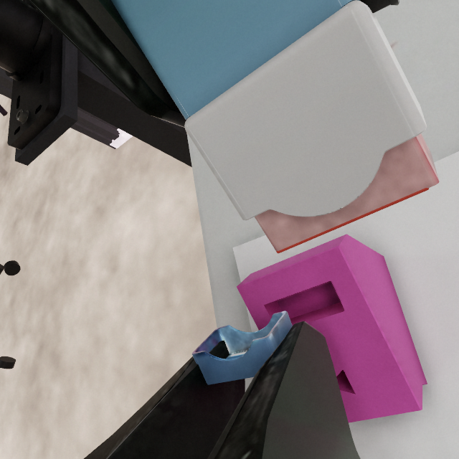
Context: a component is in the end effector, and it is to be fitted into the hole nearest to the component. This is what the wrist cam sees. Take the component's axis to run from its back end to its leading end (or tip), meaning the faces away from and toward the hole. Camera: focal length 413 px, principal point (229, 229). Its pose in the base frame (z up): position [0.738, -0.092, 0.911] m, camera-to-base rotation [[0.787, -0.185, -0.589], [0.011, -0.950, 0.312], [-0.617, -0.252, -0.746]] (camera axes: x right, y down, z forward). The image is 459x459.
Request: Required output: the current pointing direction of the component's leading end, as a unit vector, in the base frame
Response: [-0.14, 0.50, -0.85]
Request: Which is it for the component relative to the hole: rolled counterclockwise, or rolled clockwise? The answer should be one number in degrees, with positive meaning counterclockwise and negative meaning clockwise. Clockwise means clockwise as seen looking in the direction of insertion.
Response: -4
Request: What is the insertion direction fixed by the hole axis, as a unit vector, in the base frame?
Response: [-0.14, 0.51, -0.85]
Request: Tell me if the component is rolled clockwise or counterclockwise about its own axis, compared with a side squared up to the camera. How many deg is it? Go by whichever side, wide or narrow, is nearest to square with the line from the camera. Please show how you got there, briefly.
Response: Across its leading end, its midline runs from (250, 319) to (263, 349)
Square to the camera, that would run from (244, 323) to (270, 345)
So it's rolled about 33° clockwise
Answer: Clockwise, 33 deg
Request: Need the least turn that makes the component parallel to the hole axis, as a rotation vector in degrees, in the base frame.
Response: [0, 0, 0]
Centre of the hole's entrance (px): (303, 307)
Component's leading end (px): (257, 334)
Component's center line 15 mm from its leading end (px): (235, 362)
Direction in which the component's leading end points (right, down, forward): [0.42, -0.24, 0.88]
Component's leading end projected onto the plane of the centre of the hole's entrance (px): (280, 303)
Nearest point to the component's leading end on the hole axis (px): (282, 340)
